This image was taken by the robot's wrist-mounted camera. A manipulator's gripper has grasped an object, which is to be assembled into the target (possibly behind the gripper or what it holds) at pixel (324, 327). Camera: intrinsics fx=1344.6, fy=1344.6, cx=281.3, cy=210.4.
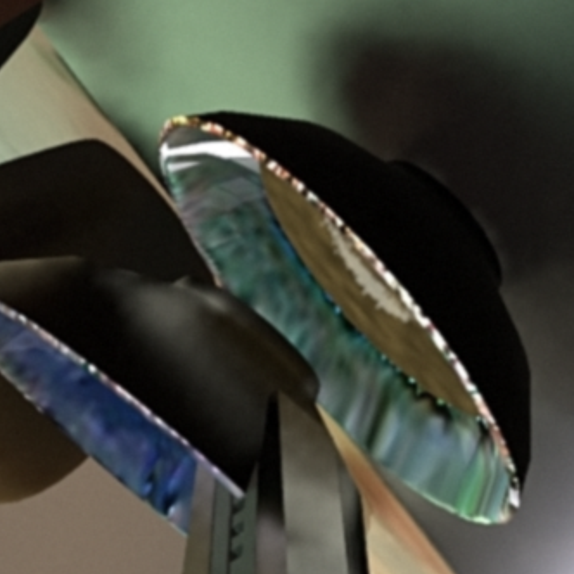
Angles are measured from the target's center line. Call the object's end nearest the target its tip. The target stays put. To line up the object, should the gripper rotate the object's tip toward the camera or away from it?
Rotate the tip 2° toward the camera.

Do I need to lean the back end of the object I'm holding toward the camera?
No.

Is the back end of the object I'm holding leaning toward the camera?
Yes.

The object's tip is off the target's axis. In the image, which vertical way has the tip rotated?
Up

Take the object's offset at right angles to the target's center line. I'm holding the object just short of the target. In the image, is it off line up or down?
up

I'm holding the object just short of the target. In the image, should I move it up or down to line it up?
down
